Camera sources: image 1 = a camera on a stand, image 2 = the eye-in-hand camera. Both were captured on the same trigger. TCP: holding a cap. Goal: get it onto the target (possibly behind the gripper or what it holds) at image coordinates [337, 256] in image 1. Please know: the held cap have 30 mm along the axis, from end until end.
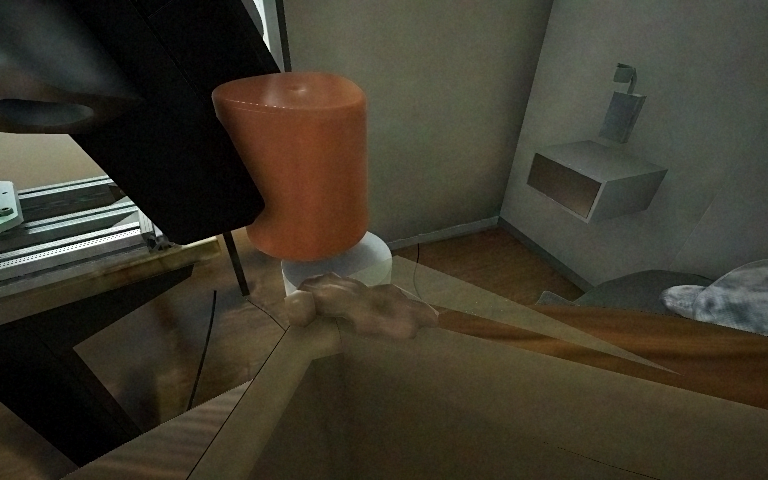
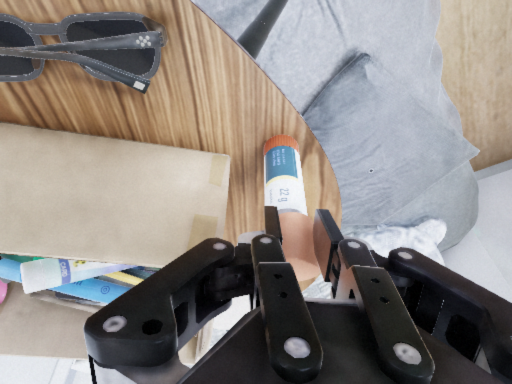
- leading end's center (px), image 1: (309, 222)
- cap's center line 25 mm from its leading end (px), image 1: (298, 114)
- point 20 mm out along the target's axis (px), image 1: (334, 184)
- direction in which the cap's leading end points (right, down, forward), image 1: [-0.06, 0.79, 0.62]
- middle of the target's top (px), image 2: (286, 222)
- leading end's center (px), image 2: (290, 226)
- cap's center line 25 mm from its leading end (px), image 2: (292, 263)
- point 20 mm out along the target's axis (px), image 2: (288, 249)
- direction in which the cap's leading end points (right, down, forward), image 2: [0.02, -0.74, 0.68]
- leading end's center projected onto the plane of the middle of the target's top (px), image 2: (289, 215)
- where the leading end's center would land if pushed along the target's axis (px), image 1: (312, 250)
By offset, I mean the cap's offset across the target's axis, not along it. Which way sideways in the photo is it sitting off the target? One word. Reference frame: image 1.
left
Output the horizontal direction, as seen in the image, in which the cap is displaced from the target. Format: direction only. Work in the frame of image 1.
left
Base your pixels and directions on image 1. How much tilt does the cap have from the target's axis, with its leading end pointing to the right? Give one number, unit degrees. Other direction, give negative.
0
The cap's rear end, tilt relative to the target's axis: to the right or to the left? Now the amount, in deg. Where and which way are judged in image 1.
0 degrees
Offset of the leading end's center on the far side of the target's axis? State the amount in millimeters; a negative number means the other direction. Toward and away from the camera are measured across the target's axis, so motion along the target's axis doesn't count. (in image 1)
3.3
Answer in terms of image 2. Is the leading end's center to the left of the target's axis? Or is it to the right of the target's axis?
right
